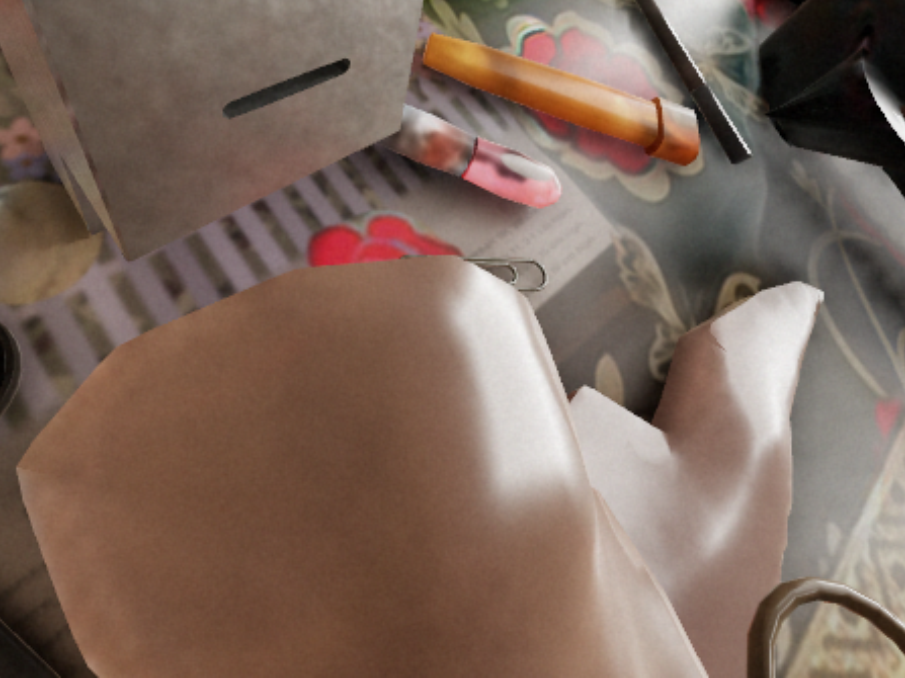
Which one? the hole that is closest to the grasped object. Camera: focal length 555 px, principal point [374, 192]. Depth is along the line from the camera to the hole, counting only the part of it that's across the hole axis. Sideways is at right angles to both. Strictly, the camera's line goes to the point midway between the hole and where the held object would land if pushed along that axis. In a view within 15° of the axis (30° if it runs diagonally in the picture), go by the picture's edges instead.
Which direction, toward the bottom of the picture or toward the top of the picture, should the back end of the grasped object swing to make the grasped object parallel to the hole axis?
up
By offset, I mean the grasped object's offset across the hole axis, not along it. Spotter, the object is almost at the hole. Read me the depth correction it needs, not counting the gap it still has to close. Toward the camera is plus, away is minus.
-8 mm
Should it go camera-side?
No.
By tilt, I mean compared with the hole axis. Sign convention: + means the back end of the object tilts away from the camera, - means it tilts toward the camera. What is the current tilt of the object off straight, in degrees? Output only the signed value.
+3
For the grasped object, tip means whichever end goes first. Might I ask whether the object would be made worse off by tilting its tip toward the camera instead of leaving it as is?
Yes
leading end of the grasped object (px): [761, 603]
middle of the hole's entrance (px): [290, 87]
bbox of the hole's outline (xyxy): [222, 59, 349, 118]
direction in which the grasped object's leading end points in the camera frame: [-0.61, -0.67, 0.42]
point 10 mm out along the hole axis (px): [331, 125]
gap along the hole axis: 0.072 m
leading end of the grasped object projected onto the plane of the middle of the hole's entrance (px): [240, 77]
